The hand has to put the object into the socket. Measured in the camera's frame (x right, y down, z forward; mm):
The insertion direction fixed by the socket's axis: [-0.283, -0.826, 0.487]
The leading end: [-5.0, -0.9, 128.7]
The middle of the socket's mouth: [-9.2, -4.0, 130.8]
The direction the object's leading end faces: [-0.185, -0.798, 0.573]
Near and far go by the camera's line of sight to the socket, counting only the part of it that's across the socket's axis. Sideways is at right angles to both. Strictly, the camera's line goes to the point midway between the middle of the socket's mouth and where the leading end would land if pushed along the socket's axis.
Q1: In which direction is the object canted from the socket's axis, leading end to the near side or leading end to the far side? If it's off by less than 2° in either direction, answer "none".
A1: Far side
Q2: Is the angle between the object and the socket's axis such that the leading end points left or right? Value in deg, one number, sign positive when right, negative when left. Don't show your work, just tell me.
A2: 5
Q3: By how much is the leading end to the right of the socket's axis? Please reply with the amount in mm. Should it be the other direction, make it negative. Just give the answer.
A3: 3
